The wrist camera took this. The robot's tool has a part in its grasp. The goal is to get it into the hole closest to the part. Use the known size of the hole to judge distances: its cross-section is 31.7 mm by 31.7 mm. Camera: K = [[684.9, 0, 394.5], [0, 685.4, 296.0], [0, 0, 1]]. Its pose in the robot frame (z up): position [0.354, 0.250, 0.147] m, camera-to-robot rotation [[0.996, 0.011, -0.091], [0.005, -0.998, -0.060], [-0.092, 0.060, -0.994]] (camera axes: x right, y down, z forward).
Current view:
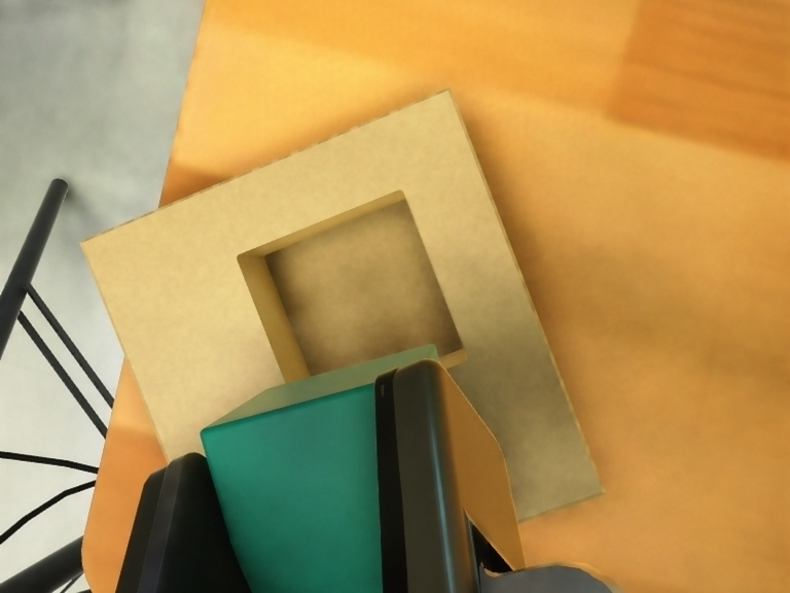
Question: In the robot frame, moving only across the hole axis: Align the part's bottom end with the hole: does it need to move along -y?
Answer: No
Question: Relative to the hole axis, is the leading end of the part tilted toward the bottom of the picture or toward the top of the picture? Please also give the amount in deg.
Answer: 1° down
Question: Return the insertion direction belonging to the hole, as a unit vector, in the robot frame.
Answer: [0.00, 0.00, -1.00]
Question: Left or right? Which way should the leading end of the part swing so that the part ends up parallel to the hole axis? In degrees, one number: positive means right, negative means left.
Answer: 0
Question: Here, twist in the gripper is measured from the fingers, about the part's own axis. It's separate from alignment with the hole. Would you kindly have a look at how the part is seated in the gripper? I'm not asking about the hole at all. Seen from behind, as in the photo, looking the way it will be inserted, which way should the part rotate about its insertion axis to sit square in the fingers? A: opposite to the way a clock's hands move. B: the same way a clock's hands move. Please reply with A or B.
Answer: A
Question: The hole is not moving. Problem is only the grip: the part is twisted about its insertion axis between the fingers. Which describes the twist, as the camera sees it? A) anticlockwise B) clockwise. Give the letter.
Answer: B
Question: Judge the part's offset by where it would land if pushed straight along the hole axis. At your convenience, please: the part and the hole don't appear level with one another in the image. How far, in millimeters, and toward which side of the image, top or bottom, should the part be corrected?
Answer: Toward the top, 22.9 mm
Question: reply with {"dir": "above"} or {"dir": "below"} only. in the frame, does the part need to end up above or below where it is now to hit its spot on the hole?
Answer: {"dir": "above"}
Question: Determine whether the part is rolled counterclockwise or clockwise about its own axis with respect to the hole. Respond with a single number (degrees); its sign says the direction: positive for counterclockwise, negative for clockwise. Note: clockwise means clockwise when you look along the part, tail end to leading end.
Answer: -5
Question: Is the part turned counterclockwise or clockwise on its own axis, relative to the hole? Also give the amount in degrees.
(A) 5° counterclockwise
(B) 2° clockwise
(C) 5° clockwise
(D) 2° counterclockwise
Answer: C
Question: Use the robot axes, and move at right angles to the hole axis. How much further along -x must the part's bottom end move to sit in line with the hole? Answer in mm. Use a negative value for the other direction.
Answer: 5.1
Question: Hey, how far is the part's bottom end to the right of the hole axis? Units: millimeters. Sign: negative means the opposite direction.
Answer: 5.0
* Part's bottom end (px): (373, 451)
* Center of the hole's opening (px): (350, 307)
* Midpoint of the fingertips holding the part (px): (329, 461)
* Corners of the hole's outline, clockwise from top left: (235, 255), (402, 188), (468, 360), (300, 422)
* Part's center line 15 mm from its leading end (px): (359, 480)
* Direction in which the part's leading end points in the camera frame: [0.10, -0.04, 0.99]
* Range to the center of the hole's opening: 12.0 cm
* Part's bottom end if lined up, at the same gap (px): (342, 311)
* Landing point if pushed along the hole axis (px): (379, 437)
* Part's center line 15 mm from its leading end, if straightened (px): (360, 481)
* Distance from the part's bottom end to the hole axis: 23.4 mm
